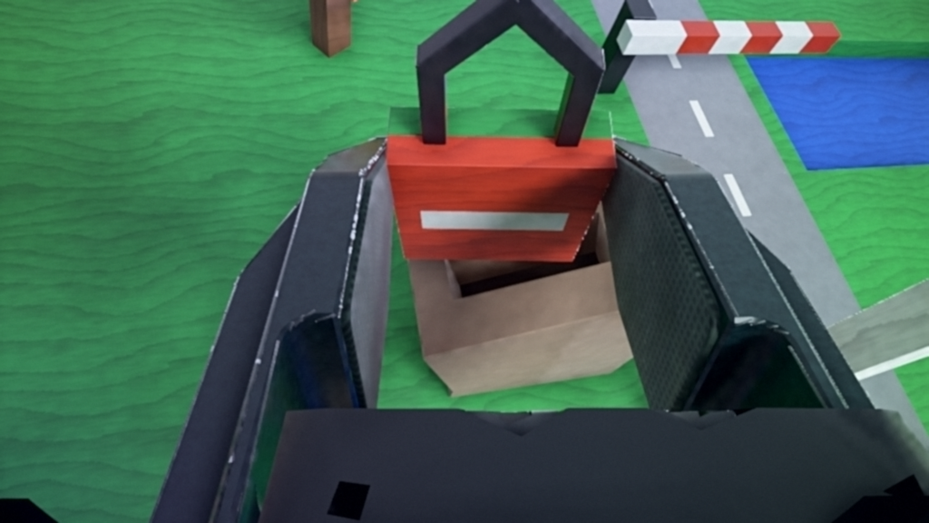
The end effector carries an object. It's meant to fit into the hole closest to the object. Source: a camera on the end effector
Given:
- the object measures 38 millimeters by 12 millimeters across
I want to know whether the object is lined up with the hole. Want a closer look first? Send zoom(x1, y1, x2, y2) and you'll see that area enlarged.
zoom(260, 0, 670, 410)
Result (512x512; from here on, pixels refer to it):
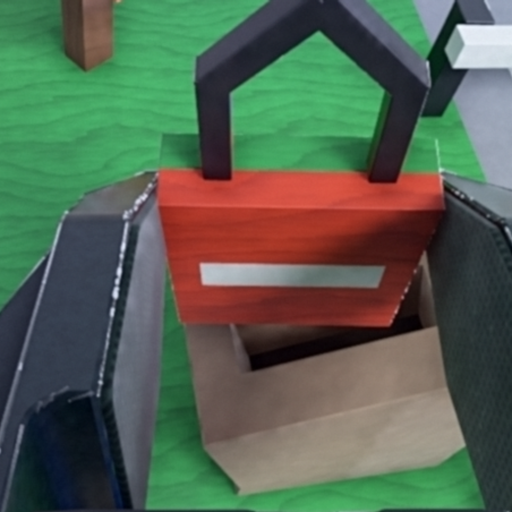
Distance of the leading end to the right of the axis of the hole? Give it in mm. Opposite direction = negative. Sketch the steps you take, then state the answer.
Leading end at (284, 295), hole at (332, 318)
Gap along the axis ≈ 9.5 mm
Pushed straight in, it lands at (291, 317)
Its miss has a component of 39.7 px to the left
Scale that way ≈ 5.15 px/mm
Offset = 39.7 / 5.15 = 7.7 mm
=> -7.7
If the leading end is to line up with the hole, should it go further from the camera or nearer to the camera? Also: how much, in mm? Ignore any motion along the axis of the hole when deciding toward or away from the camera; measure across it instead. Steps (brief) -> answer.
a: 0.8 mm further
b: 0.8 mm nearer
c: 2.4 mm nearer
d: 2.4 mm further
Leading end at (284, 295), hole at (332, 318)
Gap along the axis ≈ 9.5 mm
Pushed straight in, it lands at (291, 317)
Its miss has a component of 11.0 px further from the camera
Scale that way ≈ 4.62 px/mm
Offset = 11.0 / 4.62 = 2.4 mm
=> c
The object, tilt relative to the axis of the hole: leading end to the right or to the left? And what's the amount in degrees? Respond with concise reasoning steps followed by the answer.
Leading end at (284, 295)
50 mm back along its center line: (307, 108)
If it were straight, that would be at (228, 105)
The difference has a component of 76.4 px to the right
At about 8.42 px/mm, that's 76.4 / 8.42 = 9.1 mm
Its back end leans asin(9.1 / 50) = 10° that way, so its leading end points to the left
=> Left, 10 degrees
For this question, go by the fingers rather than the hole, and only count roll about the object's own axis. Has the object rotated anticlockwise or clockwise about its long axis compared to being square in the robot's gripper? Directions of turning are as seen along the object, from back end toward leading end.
Clockwise
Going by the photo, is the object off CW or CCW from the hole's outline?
It's off 12° CW.
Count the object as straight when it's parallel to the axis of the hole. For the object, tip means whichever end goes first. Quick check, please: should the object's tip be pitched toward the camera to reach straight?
Yes
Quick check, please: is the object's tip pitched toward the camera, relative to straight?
No
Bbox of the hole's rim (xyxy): [228, 264, 443, 374]
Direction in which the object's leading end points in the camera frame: [-0.02, 0.40, 0.92]
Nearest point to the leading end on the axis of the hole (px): (328, 296)
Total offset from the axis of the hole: 8.1 mm
